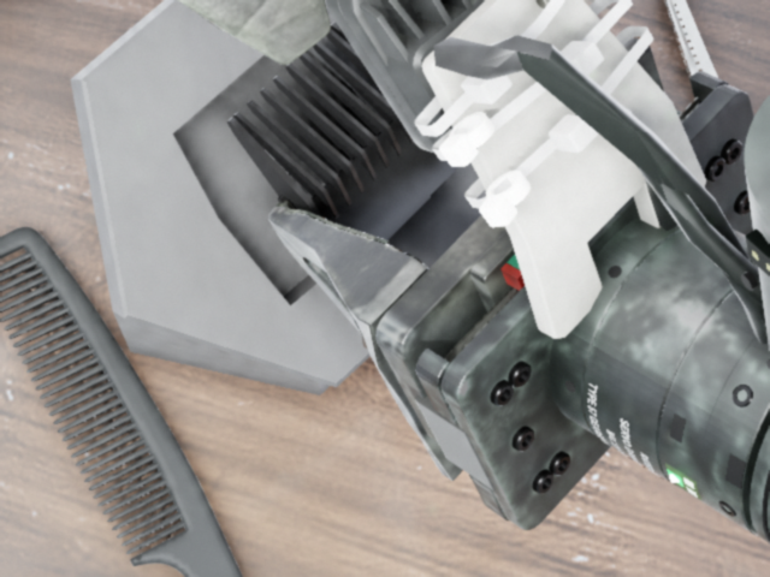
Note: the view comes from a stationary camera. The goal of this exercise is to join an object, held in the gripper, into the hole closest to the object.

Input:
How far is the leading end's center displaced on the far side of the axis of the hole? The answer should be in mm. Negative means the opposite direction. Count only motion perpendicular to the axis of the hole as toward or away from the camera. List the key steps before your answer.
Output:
Leading end at (340, 147), hole at (300, 162)
Gap along the axis ≈ 5.0 mm
Pushed straight in, it lands at (334, 147)
Its miss has a component of 31.2 px farther from the camera
Scale that way ≈ 3.49 px/mm
Offset = 31.2 / 3.49 = 8.9 mm
=> +8.9
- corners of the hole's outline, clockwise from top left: (158, 145), (309, 15), (434, 178), (292, 307)
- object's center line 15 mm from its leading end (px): (362, 144)
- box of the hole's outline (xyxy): [158, 15, 434, 307]
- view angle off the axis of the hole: 19 deg
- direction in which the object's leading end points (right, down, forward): [-0.40, -0.02, 0.92]
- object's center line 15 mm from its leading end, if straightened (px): (359, 150)
